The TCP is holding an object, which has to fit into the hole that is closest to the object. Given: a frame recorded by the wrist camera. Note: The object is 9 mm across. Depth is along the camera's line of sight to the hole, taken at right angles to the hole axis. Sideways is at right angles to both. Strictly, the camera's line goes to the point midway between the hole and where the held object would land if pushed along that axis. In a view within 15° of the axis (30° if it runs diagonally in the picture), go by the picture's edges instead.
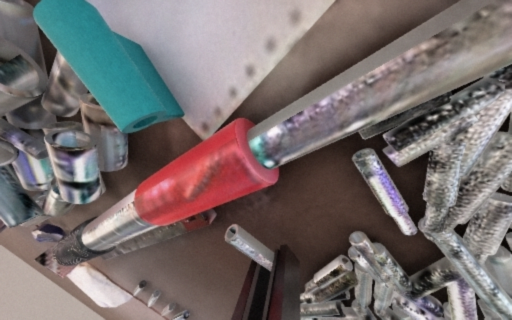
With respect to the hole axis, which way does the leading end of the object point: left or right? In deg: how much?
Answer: left, 14°
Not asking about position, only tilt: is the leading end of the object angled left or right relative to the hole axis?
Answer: left
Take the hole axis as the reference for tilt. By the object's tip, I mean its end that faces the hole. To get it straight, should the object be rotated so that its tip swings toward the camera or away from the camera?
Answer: Away from the camera
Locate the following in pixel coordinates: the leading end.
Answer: [231, 232]
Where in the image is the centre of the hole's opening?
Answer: [145, 122]
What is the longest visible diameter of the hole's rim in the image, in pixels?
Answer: 28 px
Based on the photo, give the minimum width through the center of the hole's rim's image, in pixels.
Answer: 6 px
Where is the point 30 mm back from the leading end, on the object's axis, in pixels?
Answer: [266, 257]
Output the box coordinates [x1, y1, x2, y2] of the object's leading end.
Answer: [224, 223, 238, 241]
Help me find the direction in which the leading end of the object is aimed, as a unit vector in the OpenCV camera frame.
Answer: [-0.59, -0.67, -0.46]
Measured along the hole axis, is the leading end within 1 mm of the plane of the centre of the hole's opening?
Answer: no
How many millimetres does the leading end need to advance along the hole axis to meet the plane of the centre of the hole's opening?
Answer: 60 mm
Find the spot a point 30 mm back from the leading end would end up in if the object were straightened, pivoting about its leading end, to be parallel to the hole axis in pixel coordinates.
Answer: [262, 275]
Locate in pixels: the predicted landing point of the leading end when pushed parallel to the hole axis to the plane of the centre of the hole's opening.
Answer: [149, 118]
